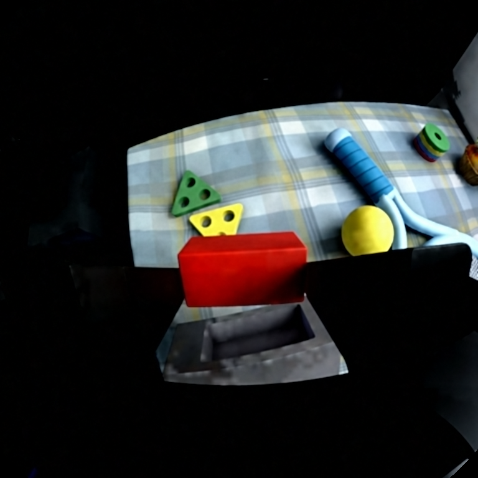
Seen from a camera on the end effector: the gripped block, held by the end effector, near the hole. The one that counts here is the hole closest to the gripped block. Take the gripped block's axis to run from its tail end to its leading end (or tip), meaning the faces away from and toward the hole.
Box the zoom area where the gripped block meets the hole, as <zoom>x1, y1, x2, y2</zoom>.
<zoom>150, 180, 350, 380</zoom>
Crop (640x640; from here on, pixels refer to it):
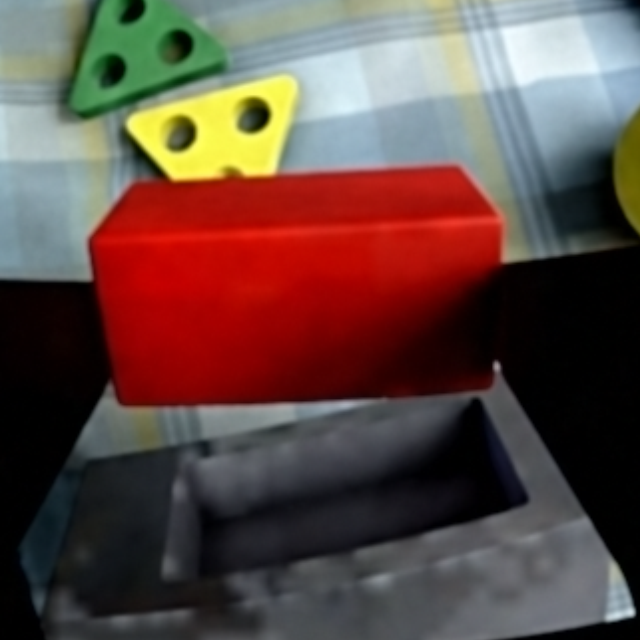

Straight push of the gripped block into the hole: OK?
No. Tilt the gripped block's tail end 10° left, pivoting on its leading end. Turn it 3° counterclockwise, as seen from its tail end. Move the gripped block 3.9 mm toward the camera. Then guide it straight in.

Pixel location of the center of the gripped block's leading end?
(304,359)

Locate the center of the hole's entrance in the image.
(335,487)

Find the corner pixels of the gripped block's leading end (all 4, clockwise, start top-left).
(149,325), (458,310), (494,393), (115,410)

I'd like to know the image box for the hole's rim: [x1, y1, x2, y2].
[160, 395, 532, 583]

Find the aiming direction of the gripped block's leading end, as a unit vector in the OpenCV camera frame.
[0.06, 0.95, 0.29]

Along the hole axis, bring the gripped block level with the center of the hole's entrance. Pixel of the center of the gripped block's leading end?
(336,473)

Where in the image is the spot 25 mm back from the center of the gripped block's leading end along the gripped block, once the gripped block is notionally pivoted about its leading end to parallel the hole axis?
(267,227)

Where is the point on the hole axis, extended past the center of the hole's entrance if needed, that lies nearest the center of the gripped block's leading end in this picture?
(301,372)

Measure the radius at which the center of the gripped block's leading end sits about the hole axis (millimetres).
4.1 mm
